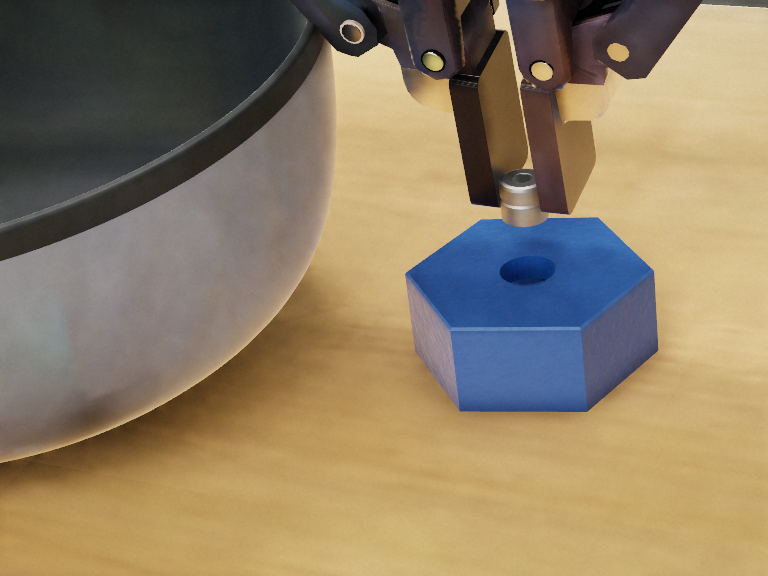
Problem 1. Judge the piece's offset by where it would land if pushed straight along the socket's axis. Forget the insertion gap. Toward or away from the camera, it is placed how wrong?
Too far away from the camera
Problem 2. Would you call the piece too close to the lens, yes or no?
No
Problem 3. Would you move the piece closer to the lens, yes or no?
Yes
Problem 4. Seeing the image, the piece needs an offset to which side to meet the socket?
The left
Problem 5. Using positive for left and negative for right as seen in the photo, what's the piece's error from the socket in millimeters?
-0.6 mm
